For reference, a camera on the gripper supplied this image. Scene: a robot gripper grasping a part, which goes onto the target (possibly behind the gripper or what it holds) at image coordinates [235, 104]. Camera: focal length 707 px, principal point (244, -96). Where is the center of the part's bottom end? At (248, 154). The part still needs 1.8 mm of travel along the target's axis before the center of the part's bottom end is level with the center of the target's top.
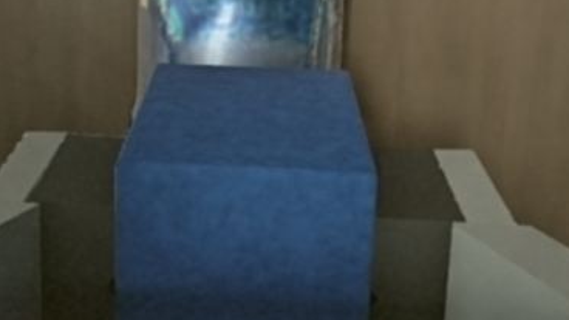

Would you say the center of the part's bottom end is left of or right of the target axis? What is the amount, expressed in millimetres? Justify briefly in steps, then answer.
Leading end at (248, 154), target at (235, 104)
Gap along the axis ≈ 1.8 mm
Pushed straight on, it lands at (249, 147)
Its miss has a component of 17.0 px right
Scale that way ≈ 7.51 px/mm
Offset = 17.0 / 7.51 = 2.3 mm
Final answer: Right, 2.3 mm
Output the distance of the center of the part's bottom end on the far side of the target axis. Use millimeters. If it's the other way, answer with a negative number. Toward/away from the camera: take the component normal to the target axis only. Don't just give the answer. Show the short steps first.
Leading end at (248, 154), target at (235, 104)
Gap along the axis ≈ 1.8 mm
Pushed straight on, it lands at (249, 147)
Its miss has a component of 41.3 px away from the camera
Scale that way ≈ 6.87 px/mm
Offset = 41.3 / 6.87 = 6.0 mm
Final answer: 6.0
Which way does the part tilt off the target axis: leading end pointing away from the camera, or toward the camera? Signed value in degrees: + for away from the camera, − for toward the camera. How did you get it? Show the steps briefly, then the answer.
Leading end at (248, 154)
20 mm back along its center line: (243, 254)
If it were straight, that would be at (242, 259)
The difference has a component of 5.4 px toward the camera
At about 8.45 px/mm, that's 5.4 / 8.45 = 0.6 mm
Its back end leans asin(0.6 / 20) = 2° that way, so its leading end points away from the camera
Final answer: 2
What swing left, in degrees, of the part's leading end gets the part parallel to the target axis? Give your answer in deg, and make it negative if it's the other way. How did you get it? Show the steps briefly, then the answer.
Leading end at (248, 154)
20 mm back along its center line: (243, 254)
If it were straight, that would be at (242, 259)
The difference has a component of 0.9 px right
At about 9.64 px/mm, that's 0.9 / 9.64 = 0.1 mm
Its back end leans asin(0.1 / 20) = 0° that way
Final answer: 0
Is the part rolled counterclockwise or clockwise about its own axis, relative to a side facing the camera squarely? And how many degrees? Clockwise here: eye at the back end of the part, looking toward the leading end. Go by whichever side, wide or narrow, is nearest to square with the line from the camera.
Counterclockwise, 1°
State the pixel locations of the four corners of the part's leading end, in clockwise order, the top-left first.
(155, 61), (349, 68), (339, 244), (153, 236)
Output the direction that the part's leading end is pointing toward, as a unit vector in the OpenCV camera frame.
[0.03, -0.17, 0.98]
